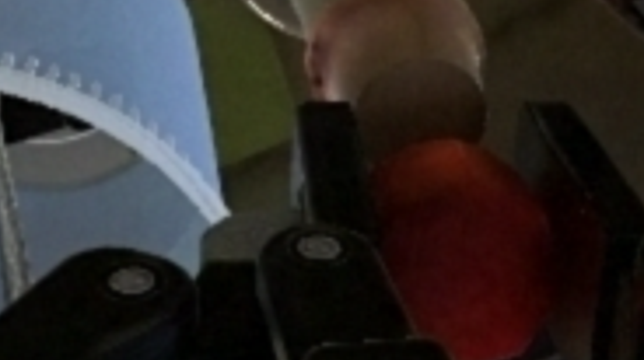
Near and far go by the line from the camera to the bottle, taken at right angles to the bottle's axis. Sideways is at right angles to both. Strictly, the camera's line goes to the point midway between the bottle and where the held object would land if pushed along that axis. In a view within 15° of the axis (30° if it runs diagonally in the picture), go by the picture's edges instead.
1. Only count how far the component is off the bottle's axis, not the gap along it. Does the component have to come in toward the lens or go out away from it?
in
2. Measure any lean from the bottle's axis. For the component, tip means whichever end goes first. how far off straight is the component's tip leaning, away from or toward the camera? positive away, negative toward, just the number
+5°
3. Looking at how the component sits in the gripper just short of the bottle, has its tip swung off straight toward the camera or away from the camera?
Its tip has swung 5° away from the camera.
